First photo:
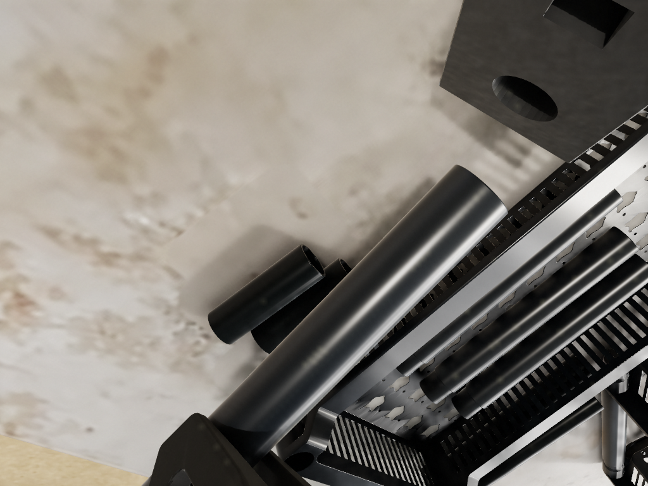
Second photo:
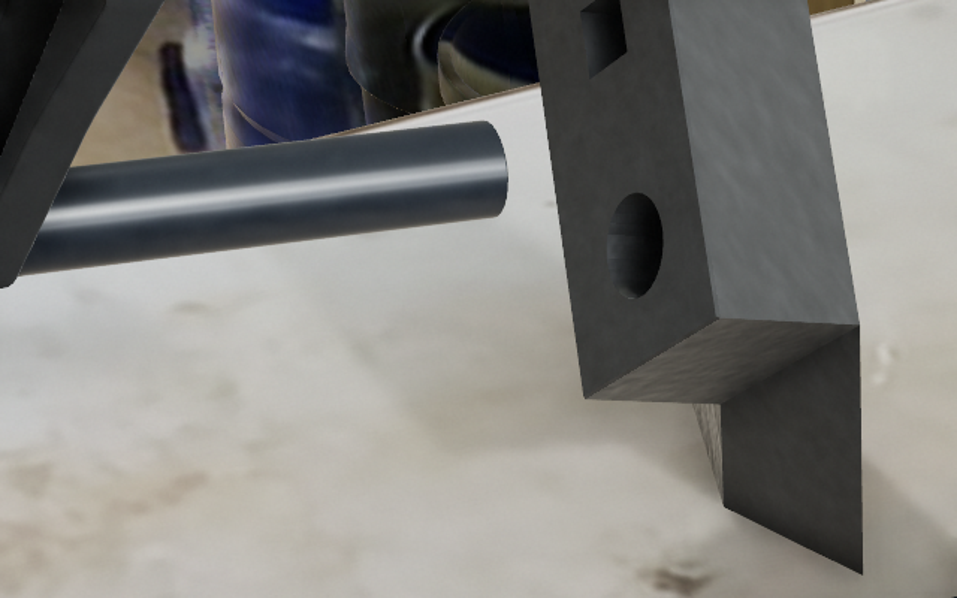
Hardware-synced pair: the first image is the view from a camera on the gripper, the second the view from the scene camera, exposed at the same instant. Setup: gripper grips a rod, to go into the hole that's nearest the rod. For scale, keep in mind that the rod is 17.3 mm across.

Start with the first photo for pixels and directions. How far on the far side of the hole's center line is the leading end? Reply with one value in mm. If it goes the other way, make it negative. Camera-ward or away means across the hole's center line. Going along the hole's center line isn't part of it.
-11.5

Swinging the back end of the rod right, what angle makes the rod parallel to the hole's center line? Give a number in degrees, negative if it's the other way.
11

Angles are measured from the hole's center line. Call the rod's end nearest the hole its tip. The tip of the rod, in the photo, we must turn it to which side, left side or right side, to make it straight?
left

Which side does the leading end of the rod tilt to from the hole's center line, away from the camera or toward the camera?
Toward
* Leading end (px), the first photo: (481, 188)
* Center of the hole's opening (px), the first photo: (524, 99)
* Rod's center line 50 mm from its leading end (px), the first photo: (339, 332)
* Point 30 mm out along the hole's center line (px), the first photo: (462, 190)
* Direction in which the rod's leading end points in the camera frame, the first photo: [0.69, -0.72, -0.10]
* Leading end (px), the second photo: (489, 168)
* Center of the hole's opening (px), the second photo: (634, 245)
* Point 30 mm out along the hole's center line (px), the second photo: (490, 237)
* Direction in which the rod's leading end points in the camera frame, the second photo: [0.92, -0.12, 0.37]
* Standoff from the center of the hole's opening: 30.3 mm
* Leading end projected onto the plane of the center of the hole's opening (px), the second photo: (635, 179)
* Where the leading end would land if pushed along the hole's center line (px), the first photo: (548, 87)

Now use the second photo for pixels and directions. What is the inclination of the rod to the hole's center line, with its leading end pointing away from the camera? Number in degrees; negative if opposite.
-7

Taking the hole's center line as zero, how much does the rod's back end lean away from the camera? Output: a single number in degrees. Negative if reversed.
7
